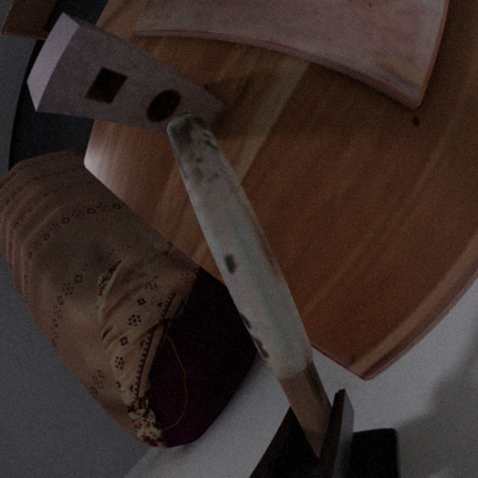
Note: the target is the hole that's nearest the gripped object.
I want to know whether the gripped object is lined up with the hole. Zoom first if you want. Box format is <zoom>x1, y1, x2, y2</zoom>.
<zoom>50, 0, 320, 270</zoom>
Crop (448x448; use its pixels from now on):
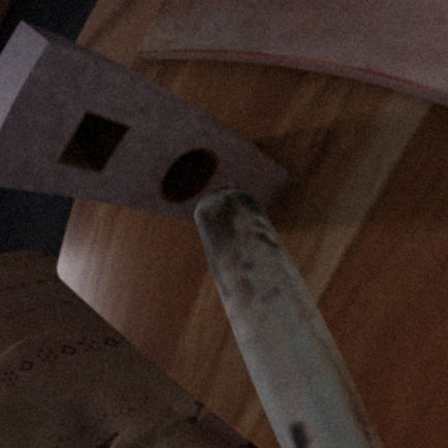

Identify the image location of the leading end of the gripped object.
(222, 202)

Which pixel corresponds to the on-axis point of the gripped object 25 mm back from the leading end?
(245, 252)

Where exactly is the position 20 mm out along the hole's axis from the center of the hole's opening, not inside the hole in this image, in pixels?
(215, 201)

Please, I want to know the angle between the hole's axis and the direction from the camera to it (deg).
49

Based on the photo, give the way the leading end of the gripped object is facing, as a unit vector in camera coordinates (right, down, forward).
[-0.41, -0.90, 0.14]

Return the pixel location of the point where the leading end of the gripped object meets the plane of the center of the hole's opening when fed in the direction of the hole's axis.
(182, 162)

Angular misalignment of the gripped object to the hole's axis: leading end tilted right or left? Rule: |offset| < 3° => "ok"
right

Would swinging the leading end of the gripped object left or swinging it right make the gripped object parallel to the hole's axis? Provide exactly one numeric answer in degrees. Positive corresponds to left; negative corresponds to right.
15

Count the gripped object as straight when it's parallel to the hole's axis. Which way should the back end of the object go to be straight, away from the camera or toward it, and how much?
Away from the camera, 7 degrees.

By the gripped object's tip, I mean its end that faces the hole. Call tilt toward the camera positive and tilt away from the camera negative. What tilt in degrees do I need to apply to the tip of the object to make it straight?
+7°

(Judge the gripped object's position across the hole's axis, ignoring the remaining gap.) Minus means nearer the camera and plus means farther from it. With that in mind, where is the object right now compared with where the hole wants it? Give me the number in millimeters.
-10 mm

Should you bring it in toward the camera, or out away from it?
Out away from it
